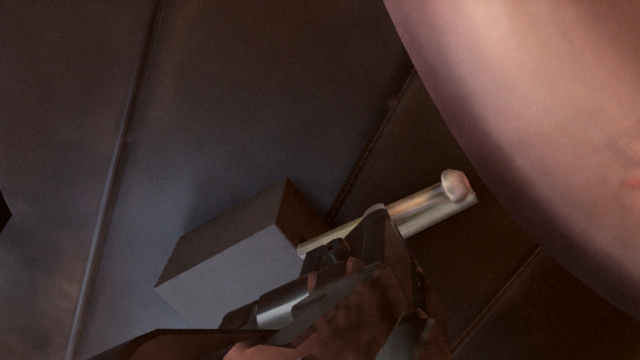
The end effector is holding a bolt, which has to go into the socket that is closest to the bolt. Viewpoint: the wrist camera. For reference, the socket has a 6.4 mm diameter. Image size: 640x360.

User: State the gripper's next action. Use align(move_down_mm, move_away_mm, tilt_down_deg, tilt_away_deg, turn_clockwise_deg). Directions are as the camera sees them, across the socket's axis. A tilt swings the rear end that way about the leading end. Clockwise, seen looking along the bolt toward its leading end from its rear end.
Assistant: align(-1.6, 8.3, -3, 5, 0)
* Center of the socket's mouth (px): [305, 244]
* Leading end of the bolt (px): [300, 252]
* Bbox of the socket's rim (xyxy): [299, 235, 310, 253]
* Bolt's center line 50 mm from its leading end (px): [450, 187]
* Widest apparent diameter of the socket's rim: 20 px
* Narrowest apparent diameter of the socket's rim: 8 px
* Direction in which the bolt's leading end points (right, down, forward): [-0.81, 0.40, 0.42]
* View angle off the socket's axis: 65°
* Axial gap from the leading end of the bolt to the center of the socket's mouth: 1 mm
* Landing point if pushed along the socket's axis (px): [297, 254]
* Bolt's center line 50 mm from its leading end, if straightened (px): [449, 178]
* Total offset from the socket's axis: 8 mm
